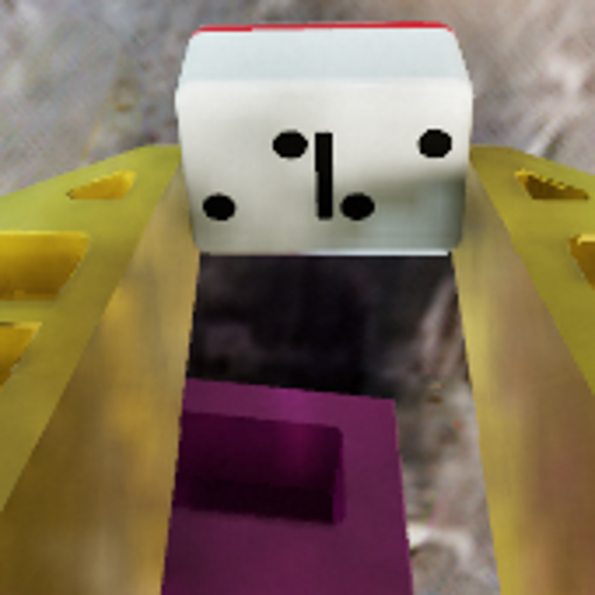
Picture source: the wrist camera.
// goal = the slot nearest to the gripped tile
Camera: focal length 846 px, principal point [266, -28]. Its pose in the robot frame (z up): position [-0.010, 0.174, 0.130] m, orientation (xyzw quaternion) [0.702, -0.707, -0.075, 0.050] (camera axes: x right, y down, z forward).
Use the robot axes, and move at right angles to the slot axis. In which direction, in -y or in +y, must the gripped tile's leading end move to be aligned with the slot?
+y

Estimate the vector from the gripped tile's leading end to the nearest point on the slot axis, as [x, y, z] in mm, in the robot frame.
[0.8, 8.0, -0.1]

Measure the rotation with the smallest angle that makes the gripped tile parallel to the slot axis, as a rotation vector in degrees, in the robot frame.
[2, 3, -7]

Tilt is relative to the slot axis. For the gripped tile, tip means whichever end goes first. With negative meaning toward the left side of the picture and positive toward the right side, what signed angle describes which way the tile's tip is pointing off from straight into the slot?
+7°

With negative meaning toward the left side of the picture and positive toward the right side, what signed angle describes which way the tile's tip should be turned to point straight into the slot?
-7°

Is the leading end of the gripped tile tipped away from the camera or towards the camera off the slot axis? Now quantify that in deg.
Away, 3 degrees

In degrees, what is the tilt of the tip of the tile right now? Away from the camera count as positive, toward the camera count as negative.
+3°

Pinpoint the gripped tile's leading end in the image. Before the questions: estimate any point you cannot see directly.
[325, 216]

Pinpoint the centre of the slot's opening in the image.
[232, 462]

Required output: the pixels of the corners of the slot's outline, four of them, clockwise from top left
[131, 405], [342, 427], [346, 526], [108, 500]

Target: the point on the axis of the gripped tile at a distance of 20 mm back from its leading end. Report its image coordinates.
[322, 64]

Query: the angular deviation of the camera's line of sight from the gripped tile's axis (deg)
49 degrees

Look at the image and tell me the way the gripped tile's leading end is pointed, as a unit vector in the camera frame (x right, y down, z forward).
[0.05, 0.91, 0.42]

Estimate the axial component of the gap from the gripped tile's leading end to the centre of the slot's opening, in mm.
41.2 mm

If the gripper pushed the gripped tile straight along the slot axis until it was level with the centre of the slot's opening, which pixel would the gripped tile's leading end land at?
[292, 469]
